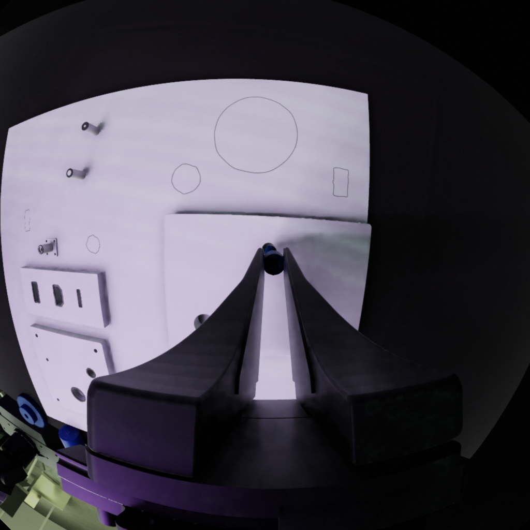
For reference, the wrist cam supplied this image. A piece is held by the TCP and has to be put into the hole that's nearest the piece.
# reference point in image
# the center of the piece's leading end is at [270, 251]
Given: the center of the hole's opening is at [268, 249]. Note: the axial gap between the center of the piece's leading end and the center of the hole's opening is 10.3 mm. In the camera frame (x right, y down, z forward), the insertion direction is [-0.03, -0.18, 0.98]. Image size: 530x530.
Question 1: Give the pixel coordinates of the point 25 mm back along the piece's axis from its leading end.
[273, 263]
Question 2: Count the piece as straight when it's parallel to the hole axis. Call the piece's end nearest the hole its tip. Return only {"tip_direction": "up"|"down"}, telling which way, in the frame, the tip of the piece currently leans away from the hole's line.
{"tip_direction": "up"}
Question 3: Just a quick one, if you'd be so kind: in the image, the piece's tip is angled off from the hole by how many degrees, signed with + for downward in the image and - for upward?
-8°
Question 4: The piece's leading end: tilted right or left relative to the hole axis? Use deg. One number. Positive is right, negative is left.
-2
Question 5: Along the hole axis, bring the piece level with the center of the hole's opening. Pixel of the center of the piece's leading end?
[269, 249]
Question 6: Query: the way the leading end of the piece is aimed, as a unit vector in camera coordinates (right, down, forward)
[-0.05, -0.31, 0.95]
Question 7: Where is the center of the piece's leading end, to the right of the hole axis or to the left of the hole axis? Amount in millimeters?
Right, 0.7 mm
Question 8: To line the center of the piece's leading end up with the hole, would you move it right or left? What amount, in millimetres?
Left, 0.7 mm
